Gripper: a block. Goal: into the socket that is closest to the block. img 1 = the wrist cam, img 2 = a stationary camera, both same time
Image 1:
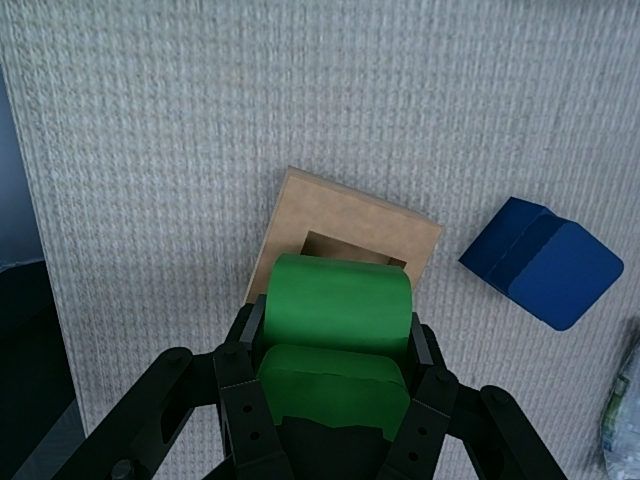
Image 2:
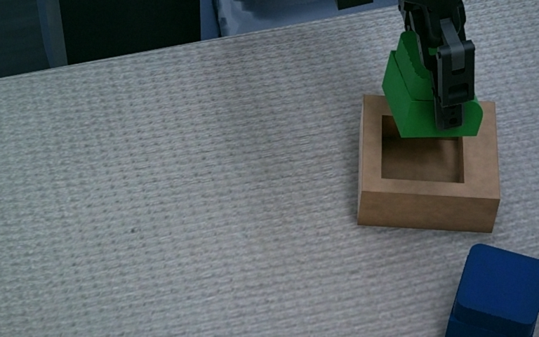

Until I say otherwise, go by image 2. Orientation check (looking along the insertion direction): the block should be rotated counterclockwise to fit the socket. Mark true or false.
False
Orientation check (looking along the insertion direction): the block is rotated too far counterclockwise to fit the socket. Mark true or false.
True
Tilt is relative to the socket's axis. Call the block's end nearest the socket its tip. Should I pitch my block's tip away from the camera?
Yes.
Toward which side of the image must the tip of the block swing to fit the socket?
Right
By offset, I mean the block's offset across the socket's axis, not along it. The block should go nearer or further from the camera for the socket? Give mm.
Nearer, 10 mm.
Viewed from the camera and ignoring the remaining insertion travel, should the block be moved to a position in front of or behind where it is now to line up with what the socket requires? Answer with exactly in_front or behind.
in_front
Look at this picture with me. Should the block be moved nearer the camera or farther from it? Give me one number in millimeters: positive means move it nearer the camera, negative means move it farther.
+10 mm
